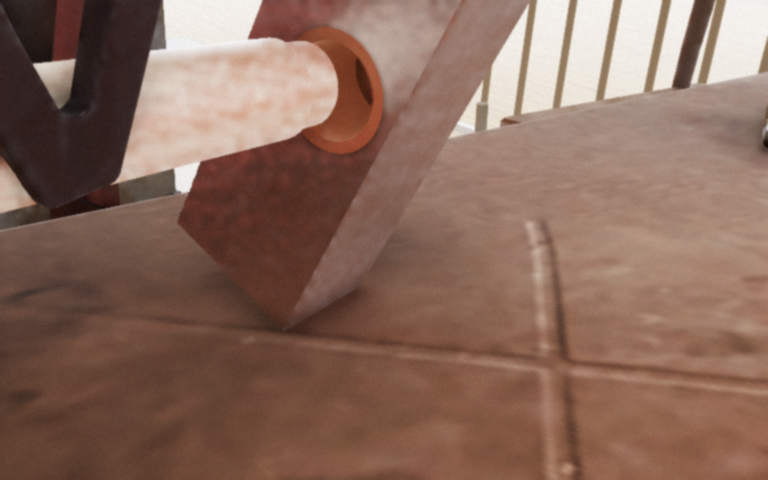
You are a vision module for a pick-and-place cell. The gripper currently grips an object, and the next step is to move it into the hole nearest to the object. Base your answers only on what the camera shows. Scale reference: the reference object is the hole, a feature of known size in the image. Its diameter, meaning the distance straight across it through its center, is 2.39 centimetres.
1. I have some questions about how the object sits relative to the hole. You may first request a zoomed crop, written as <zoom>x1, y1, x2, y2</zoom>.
<zoom>50, 0, 430, 380</zoom>
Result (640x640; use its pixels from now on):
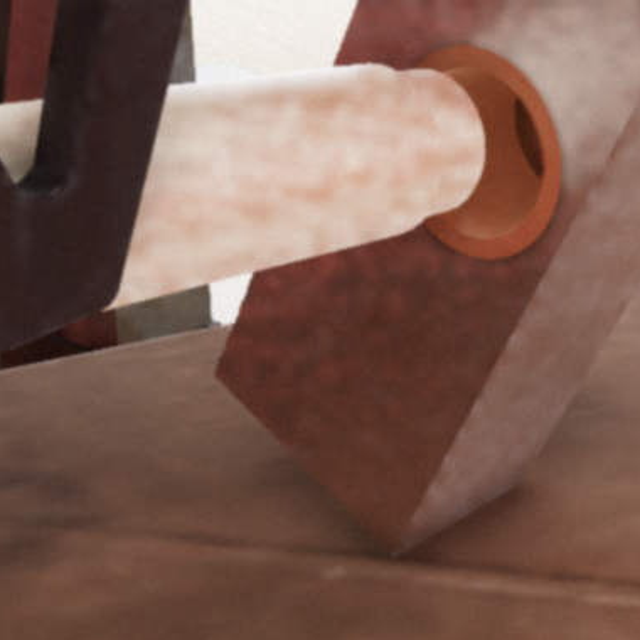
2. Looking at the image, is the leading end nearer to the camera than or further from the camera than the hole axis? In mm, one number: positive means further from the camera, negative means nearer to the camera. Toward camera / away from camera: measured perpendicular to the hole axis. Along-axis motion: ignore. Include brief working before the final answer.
Leading end at [435, 140], hole at [473, 154]
Gap along the axis ≈ 8.2 mm
Pushed straight in, it lands at [473, 129]
Its miss has a component of 6.5 px nearer to the camera
Scale that way ≈ 5.48 px/mm
Offset = 6.5 / 5.48 = 1.2 mm
=> -1.2
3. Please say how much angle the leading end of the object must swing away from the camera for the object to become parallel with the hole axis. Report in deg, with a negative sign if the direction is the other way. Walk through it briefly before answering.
Leading end at [435, 140]
30 mm back along its center line: [263, 171]
If it were straight, that would be at [274, 185]
The difference has a component of 6.6 px further from the camera
At about 5.65 px/mm, that's 6.6 / 5.65 = 1.2 mm
Its tail end leans asin(1.2 / 30) = 2° that way, so its leading end points nearer to the camera
=> 2
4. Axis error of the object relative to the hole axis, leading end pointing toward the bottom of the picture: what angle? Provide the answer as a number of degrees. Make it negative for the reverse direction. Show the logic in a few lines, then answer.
Leading end at [435, 140]
30 mm back along its center line: [263, 171]
If it were straight, that would be at [274, 185]
The difference has a component of 16.5 px toward the top of the picture
At about 8.54 px/mm, that's 16.5 / 8.54 = 1.9 mm
Its tail end leans asin(1.9 / 30) = 4° that way, so its leading end points toward the bottom of the picture
=> 4
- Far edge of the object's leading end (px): [388, 154]
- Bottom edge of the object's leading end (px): [453, 209]
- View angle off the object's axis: 44 deg
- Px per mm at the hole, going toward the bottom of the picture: 7.3
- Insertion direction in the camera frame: [0.58, -0.31, 0.75]
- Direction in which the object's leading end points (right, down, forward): [0.62, -0.26, 0.74]
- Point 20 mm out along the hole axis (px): [377, 183]
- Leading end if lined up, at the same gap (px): [436, 166]
